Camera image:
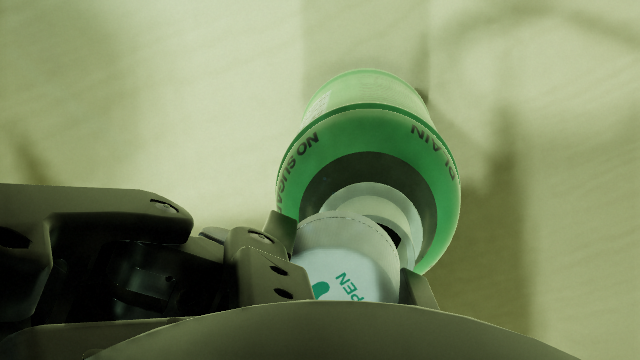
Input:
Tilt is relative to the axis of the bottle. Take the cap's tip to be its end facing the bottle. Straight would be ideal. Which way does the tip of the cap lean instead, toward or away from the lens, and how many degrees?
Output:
Toward the lens, 5°

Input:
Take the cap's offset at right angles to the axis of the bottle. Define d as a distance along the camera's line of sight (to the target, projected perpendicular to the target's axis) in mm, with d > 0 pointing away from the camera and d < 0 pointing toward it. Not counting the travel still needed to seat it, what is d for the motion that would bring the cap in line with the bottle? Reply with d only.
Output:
2.8

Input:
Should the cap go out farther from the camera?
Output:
Yes

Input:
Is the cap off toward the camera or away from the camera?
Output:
toward the camera

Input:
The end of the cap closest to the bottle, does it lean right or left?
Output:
It leans right.

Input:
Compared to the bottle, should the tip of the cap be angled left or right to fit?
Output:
Left.

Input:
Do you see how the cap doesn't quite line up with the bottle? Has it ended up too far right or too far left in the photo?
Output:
It's ended up too far left.

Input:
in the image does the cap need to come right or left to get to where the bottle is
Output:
right

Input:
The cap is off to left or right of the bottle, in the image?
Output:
Left
